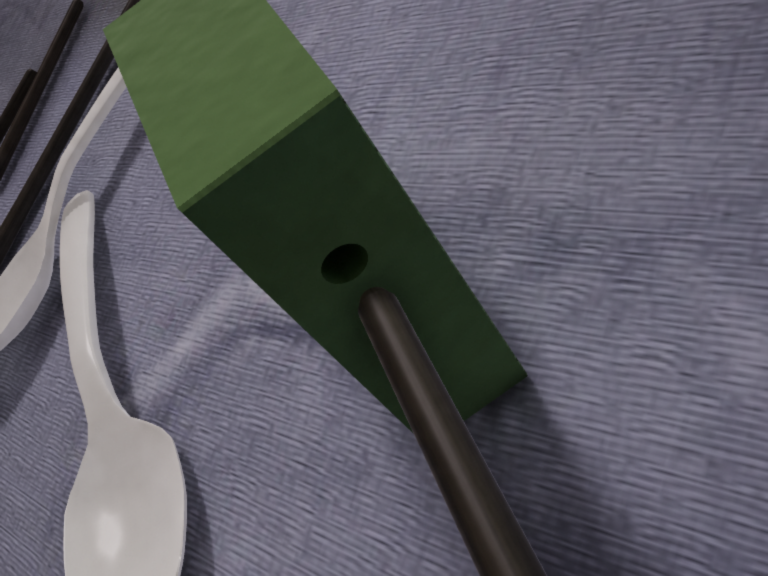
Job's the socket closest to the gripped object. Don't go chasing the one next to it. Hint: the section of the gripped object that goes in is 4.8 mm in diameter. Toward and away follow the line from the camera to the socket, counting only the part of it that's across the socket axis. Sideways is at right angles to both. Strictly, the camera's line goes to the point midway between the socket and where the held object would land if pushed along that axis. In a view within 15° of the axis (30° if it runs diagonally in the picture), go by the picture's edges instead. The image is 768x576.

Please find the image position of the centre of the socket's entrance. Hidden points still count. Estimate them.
[344, 264]
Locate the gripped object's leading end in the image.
[373, 297]
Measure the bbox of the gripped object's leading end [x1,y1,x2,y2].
[353, 281, 392, 313]
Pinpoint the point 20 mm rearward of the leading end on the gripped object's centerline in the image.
[445, 441]
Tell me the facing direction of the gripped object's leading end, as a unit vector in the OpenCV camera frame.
[-0.34, -0.64, 0.69]
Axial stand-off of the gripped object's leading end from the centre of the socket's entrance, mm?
9 mm
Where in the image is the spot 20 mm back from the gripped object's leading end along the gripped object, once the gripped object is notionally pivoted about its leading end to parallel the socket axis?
[460, 436]
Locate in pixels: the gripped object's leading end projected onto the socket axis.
[375, 313]
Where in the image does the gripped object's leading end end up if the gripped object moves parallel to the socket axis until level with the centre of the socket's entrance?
[342, 248]
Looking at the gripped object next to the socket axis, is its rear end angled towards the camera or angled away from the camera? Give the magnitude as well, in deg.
2° towards
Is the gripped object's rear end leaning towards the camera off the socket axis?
yes
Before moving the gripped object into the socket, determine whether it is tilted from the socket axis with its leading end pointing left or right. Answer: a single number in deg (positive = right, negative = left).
4
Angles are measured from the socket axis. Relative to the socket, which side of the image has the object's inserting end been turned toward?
Right
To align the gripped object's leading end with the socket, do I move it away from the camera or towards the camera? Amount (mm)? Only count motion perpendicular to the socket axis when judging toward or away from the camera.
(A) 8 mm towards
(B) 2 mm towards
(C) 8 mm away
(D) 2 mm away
D
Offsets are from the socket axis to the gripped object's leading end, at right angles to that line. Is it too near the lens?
Yes
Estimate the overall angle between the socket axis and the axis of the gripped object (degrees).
4
